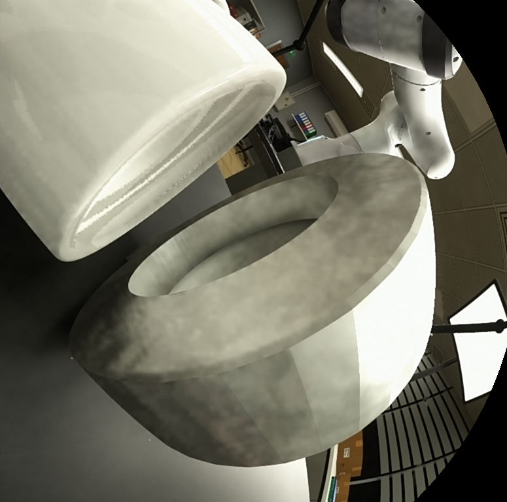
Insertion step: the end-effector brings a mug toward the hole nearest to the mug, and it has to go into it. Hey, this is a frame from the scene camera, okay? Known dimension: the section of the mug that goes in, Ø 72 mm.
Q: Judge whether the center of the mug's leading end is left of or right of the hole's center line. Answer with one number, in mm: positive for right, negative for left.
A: -5
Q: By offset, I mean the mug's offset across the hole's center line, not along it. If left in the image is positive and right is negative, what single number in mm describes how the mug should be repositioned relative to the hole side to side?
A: -5 mm
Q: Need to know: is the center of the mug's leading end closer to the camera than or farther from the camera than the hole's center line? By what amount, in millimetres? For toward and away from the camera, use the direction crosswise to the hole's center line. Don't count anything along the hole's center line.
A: 20 mm closer
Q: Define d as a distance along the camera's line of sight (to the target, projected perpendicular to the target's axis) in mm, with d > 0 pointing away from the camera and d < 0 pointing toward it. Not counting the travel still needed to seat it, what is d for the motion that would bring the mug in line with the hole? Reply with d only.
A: 20
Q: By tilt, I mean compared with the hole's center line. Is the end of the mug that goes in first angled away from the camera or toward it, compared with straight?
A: toward
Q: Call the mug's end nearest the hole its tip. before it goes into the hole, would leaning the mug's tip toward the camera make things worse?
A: yes
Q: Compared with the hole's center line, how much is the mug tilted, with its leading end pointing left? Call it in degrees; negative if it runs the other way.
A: -10
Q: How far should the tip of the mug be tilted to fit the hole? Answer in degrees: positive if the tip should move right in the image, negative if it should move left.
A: -10°
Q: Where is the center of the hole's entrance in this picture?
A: (226, 224)
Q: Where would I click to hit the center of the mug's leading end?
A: (178, 174)
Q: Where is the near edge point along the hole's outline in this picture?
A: (253, 263)
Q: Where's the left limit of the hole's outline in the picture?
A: (131, 274)
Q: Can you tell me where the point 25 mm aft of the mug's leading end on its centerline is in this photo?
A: (118, 107)
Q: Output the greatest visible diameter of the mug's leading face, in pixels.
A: 297
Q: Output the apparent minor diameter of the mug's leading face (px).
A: 68
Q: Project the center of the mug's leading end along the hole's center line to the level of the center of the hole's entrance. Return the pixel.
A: (219, 247)
